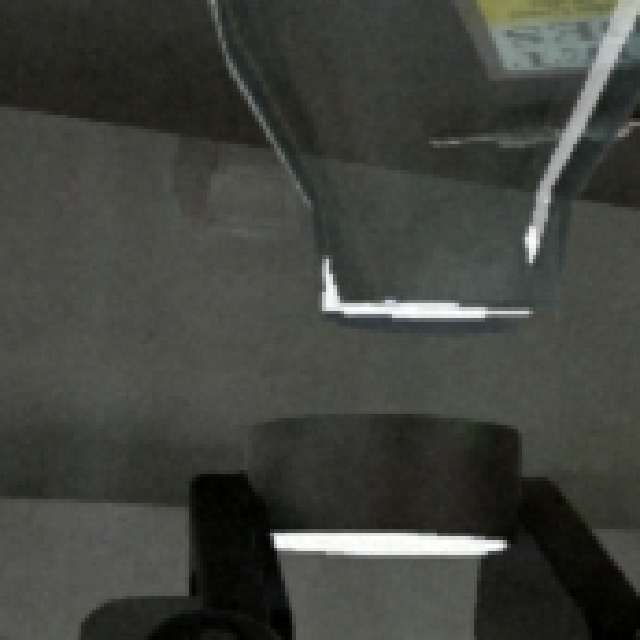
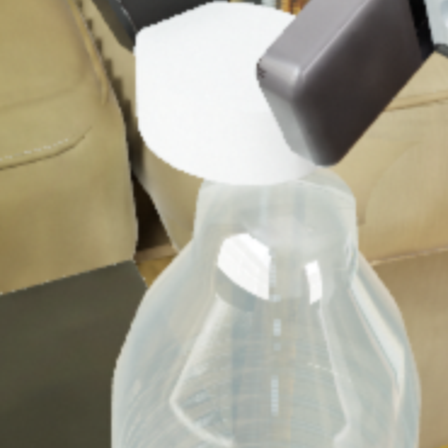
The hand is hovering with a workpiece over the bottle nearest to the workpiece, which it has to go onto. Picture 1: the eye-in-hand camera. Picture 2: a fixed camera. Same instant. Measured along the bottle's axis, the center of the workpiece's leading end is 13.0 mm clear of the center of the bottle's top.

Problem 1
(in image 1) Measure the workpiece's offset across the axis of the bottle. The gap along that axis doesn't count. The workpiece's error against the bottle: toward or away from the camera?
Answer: Away
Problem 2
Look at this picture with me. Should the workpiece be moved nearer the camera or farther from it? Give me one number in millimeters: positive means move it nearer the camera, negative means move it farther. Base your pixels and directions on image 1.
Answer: +1.7 mm
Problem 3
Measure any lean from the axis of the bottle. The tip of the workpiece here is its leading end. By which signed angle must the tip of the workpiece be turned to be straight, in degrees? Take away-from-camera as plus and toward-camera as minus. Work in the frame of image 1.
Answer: -3°
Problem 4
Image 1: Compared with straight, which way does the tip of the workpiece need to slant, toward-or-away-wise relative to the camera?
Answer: Toward the camera
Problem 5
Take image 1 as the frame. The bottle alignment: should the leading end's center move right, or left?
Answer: right
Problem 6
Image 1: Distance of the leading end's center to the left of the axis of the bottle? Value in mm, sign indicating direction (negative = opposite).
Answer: 6.0
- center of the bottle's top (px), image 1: [438, 316]
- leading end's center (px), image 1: [381, 435]
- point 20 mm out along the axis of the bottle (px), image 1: [436, 499]
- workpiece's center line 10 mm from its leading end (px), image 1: [380, 526]
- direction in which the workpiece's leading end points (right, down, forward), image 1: [0.04, -0.98, 0.18]
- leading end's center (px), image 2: [240, 125]
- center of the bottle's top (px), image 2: [278, 201]
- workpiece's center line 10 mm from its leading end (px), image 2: [243, 66]
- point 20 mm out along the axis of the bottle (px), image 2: [282, 94]
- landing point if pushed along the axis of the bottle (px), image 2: [240, 192]
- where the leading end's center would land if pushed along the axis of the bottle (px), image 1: [382, 318]
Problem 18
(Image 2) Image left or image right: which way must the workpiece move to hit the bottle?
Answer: Image right
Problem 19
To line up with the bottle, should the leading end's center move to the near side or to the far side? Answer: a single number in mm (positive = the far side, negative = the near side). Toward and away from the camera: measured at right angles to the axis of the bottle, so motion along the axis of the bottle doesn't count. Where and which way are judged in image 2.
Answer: -1.6
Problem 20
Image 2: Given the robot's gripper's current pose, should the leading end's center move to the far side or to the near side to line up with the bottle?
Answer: near side
